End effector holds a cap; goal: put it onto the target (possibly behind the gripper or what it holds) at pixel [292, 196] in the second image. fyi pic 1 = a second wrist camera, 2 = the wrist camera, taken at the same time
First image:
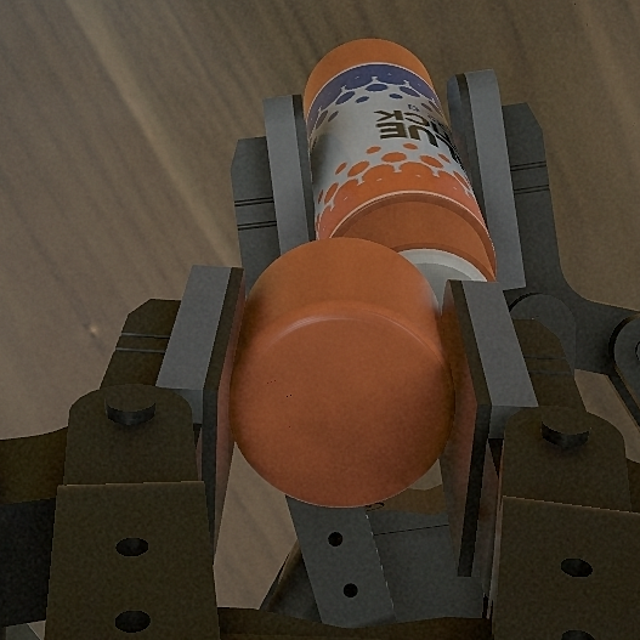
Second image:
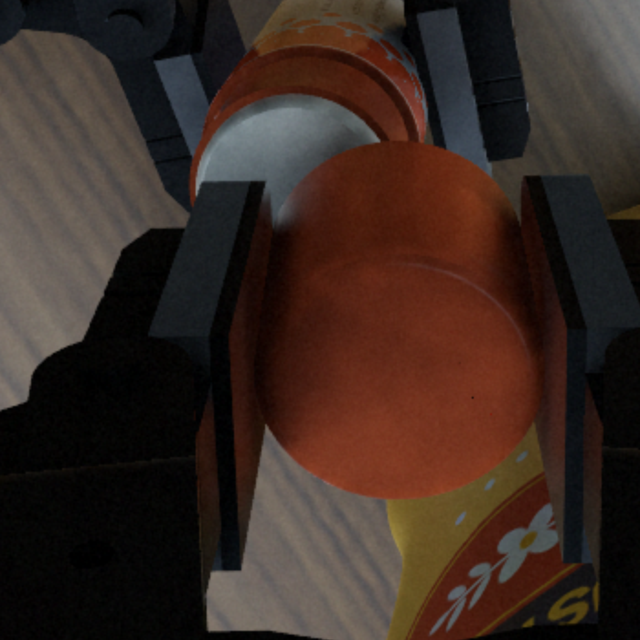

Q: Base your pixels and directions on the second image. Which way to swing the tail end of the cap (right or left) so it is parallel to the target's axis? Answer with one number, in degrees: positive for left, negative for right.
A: 6

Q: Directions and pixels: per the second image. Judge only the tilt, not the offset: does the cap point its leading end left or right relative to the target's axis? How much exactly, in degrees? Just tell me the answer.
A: Left, 6°

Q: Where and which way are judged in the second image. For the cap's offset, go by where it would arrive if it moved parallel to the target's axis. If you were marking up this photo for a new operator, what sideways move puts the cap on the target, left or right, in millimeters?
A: Left, 13.0 mm

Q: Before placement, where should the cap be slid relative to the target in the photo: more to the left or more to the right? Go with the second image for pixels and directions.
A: It should be slid more to the left.

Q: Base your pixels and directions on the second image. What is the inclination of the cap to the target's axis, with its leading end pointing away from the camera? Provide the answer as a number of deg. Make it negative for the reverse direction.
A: -6

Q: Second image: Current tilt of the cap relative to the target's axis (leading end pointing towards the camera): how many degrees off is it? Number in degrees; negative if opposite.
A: 6

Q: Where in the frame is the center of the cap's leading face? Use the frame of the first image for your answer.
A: [342, 332]

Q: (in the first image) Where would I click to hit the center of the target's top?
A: [422, 327]

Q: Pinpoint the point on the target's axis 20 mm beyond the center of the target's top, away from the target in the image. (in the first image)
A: [440, 403]

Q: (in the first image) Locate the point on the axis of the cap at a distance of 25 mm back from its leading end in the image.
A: [341, 413]

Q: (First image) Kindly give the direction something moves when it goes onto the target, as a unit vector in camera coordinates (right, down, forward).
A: [-0.09, -0.47, 0.88]

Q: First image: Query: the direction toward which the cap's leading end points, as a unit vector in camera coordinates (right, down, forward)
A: [-0.02, -0.35, 0.94]

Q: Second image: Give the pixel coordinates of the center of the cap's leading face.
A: [396, 256]

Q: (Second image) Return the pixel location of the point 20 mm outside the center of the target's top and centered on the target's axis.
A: [264, 259]

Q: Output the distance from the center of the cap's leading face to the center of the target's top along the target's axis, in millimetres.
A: 8.6 mm

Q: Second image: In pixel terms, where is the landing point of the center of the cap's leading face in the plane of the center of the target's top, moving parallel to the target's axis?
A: [402, 229]

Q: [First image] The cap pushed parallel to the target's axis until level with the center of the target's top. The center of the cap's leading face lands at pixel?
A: [337, 302]

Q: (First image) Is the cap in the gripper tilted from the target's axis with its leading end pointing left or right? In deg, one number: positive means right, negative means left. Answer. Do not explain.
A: 3

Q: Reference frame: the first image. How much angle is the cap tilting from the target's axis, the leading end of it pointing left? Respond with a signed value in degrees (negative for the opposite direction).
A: -3
